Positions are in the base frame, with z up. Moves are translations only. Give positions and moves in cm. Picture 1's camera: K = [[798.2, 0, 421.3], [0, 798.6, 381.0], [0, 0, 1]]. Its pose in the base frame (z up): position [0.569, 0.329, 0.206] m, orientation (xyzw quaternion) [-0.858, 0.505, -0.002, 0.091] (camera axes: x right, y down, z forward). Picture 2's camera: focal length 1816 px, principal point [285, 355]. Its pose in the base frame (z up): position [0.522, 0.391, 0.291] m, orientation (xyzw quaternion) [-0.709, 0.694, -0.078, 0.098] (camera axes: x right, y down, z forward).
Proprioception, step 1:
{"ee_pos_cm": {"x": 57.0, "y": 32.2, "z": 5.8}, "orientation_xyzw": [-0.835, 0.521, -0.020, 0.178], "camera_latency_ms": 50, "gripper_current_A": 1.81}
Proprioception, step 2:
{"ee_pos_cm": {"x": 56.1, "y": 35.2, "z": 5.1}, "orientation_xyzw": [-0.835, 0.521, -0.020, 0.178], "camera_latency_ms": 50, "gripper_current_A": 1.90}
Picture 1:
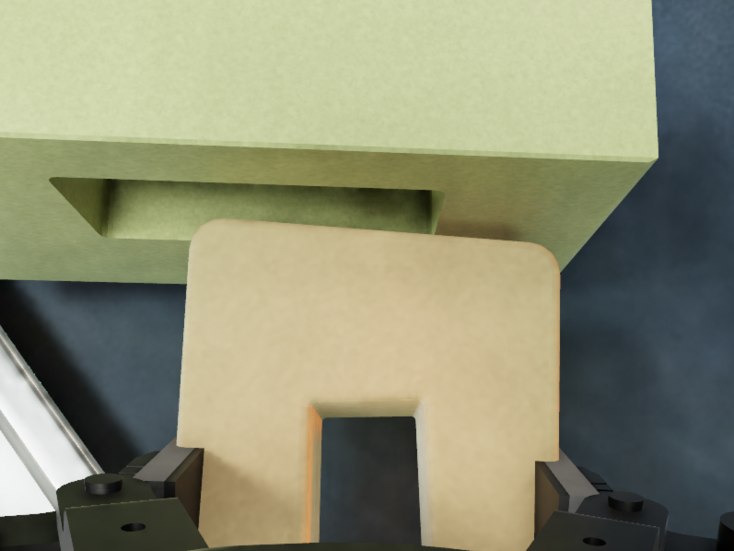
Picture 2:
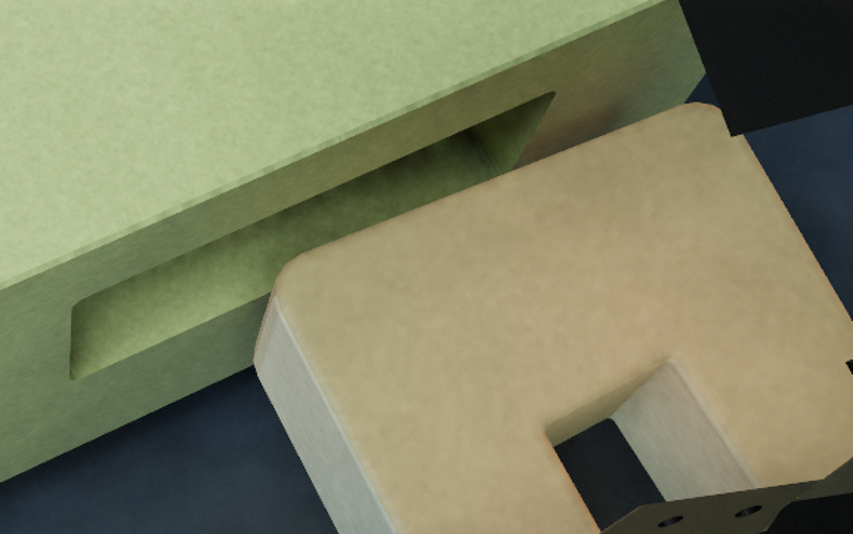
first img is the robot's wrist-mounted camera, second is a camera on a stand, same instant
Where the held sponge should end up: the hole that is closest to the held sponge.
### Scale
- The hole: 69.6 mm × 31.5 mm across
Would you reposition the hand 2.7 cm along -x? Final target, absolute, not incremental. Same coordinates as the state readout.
{"x": 53.4, "y": 35.2, "z": 5.1}
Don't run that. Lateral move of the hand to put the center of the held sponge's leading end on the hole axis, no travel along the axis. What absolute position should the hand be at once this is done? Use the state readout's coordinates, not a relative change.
{"x": 55.0, "y": 37.2, "z": 5.8}
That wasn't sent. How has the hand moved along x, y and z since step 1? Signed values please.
{"x": -0.9, "y": 3.0, "z": -0.7}
